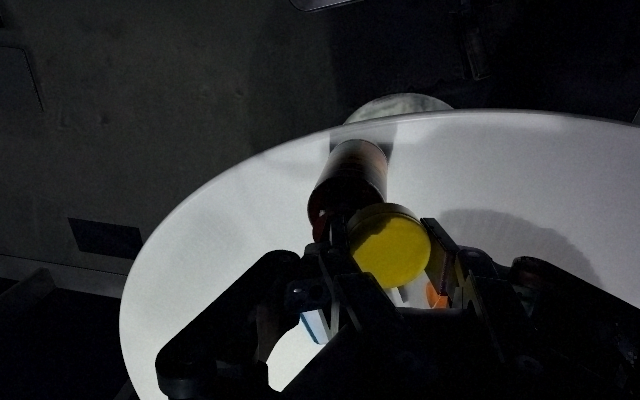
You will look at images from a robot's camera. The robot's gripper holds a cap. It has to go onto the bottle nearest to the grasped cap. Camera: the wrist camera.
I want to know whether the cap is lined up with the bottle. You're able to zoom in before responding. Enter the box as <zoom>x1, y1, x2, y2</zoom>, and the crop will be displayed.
<zoom>300, 100, 530, 330</zoom>
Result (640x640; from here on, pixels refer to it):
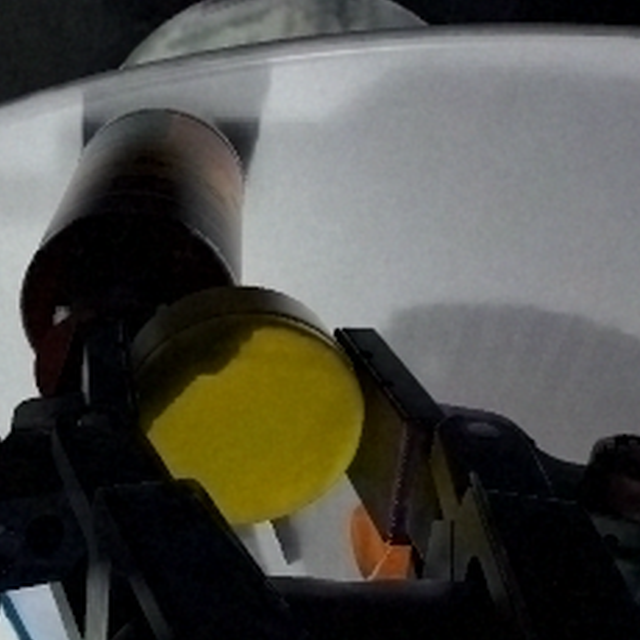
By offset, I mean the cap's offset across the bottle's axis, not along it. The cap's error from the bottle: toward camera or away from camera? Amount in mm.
Toward camera, 11 mm.
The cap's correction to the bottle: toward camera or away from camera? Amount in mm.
Away from camera, 11 mm.
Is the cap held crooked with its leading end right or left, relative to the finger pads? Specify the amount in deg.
0°
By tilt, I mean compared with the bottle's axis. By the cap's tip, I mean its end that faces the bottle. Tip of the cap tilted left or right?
Left
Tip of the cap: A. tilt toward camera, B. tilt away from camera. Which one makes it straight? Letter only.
A
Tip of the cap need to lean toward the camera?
Yes
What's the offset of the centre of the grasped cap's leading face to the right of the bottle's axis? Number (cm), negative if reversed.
2.2
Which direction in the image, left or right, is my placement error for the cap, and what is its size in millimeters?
Right, 22 mm
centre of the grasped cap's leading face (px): (229,385)
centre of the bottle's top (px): (113,378)
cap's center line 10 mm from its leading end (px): (239,416)
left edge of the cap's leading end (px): (119,378)
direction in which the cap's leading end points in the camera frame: [0.00, -0.41, 0.91]
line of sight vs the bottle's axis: 35°
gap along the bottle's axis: 1.2 cm
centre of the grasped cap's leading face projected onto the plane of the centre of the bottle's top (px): (231,348)
